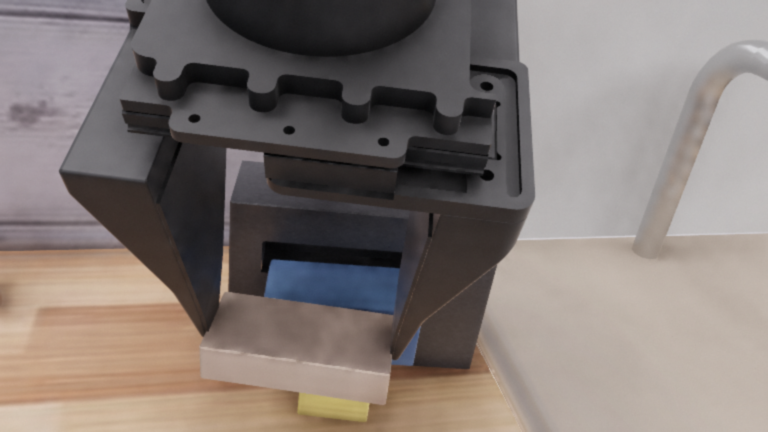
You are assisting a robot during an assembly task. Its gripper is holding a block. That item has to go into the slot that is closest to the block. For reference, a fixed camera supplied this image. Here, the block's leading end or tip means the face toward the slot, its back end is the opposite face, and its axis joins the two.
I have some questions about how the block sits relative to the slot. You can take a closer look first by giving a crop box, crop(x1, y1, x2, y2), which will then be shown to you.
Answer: crop(110, 32, 510, 432)
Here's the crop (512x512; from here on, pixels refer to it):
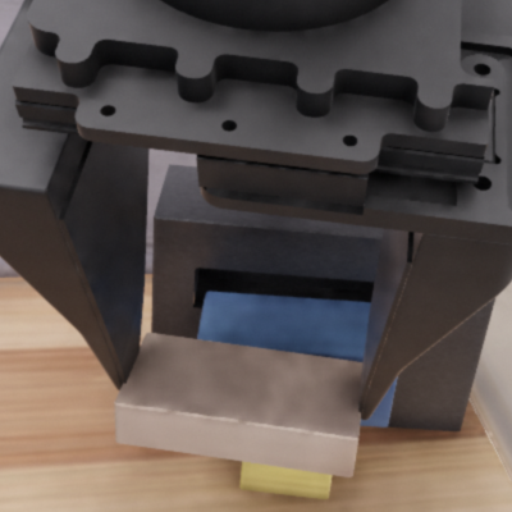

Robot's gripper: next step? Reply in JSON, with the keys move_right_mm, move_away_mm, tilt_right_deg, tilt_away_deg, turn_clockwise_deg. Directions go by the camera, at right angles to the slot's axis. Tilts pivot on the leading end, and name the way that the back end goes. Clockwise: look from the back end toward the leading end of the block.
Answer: {"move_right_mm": 9.9, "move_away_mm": 3.2, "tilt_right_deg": 7, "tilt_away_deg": -1, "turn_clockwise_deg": 1}
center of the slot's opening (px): [292, 295]
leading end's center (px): [255, 365]
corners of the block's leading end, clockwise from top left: [146, 329], [367, 361], [360, 400], [146, 369]
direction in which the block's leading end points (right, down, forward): [0.08, -0.52, 0.85]
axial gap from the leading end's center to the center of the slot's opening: 38.1 mm
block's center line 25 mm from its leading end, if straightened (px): [250, 431]
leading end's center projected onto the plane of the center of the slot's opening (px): [260, 286]
